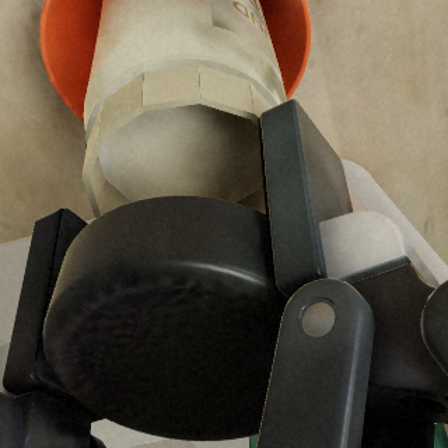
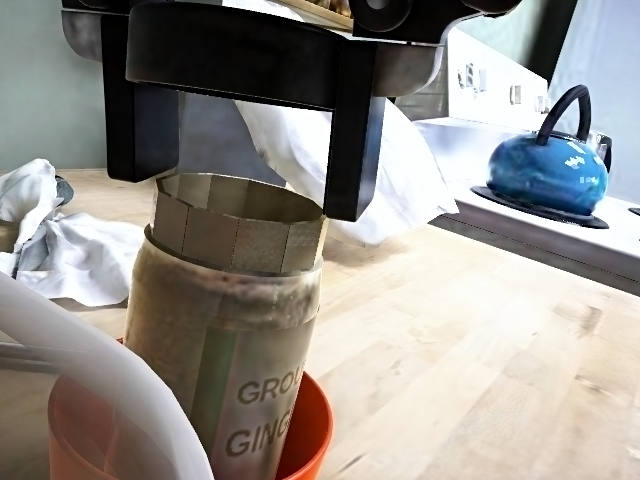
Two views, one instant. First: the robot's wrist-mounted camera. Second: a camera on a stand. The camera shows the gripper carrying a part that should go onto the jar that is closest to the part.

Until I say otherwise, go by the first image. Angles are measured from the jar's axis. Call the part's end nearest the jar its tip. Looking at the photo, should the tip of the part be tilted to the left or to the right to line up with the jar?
To the left.
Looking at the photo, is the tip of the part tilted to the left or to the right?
To the right.
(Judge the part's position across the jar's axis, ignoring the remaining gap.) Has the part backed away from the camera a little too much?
Yes
